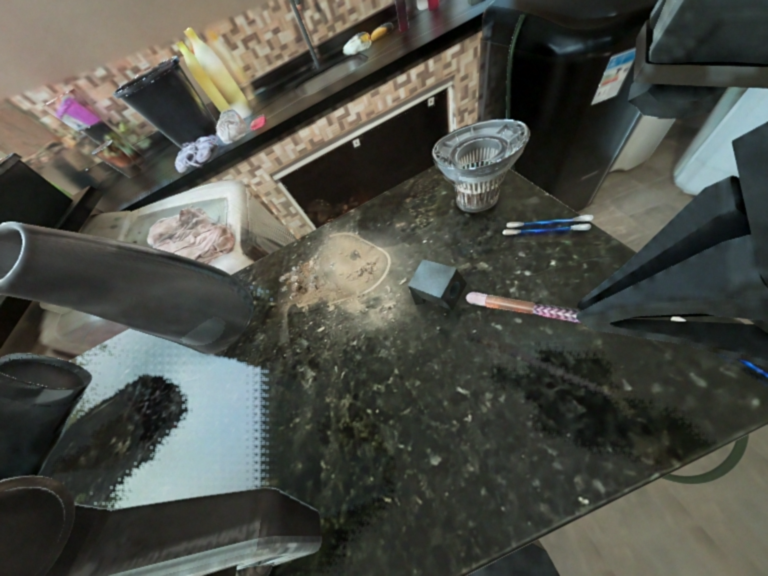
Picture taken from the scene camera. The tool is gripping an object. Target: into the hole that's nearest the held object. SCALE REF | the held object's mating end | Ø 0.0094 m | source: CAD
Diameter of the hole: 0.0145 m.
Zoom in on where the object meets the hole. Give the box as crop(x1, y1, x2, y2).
crop(430, 250, 530, 350)
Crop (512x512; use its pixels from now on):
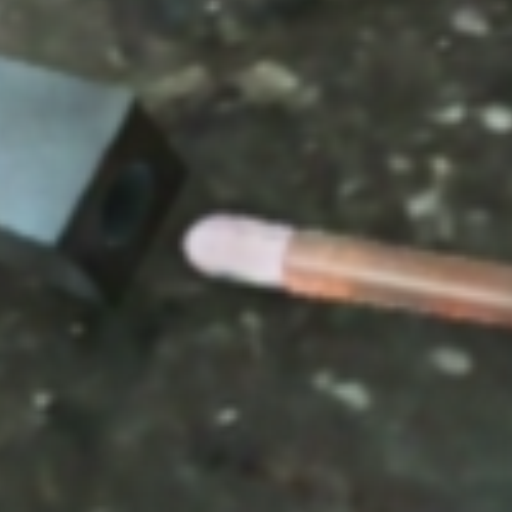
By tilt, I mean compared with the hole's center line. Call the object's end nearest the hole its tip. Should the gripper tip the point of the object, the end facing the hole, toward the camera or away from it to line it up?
Away from it
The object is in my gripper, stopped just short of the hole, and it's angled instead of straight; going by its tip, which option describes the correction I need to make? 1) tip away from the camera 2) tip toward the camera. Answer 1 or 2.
1
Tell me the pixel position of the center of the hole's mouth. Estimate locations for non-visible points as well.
(126,204)
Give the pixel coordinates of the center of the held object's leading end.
(188,241)
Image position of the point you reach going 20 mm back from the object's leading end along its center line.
(322,263)
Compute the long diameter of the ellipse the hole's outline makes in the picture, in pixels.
89 px
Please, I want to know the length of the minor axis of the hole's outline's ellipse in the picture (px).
45 px
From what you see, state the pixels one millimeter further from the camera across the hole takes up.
3.1
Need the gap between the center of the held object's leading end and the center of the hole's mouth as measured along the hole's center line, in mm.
13 mm
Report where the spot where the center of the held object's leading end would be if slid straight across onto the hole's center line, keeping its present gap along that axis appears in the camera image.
(197,227)
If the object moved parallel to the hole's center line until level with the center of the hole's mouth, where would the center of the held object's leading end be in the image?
(117,216)
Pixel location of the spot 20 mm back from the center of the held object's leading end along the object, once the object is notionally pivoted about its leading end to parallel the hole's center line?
(311,283)
